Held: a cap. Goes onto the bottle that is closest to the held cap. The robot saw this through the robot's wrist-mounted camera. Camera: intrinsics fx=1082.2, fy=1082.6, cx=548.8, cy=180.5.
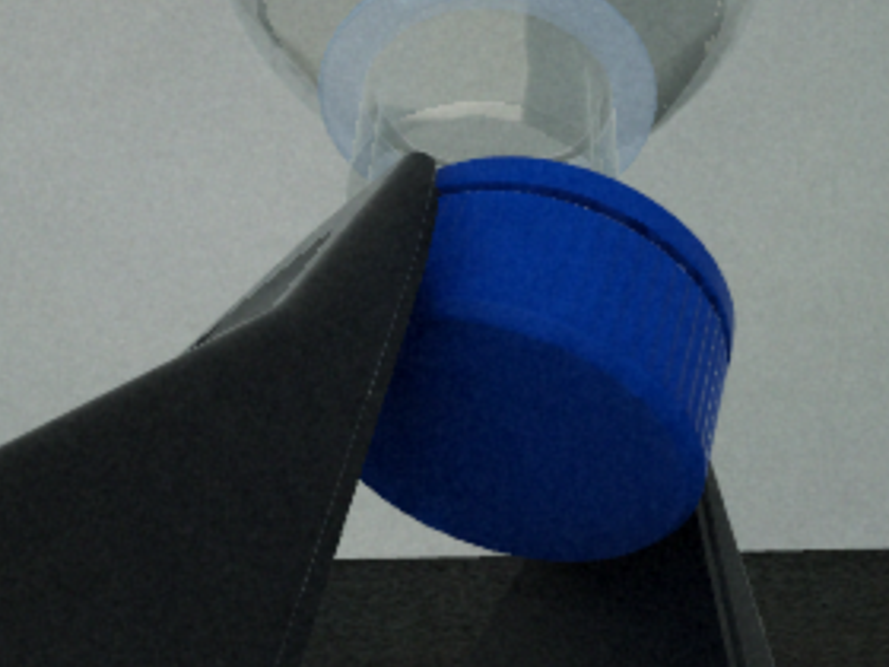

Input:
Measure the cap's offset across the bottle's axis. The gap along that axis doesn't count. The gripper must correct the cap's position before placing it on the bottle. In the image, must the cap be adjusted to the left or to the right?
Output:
To the left
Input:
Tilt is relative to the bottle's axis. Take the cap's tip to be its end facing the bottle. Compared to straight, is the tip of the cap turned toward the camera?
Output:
No
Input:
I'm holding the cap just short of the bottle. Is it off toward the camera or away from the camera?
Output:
It's off away from the camera.
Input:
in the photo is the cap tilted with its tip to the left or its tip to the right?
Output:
right
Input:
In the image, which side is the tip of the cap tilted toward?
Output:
Right
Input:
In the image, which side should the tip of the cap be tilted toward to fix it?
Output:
Left
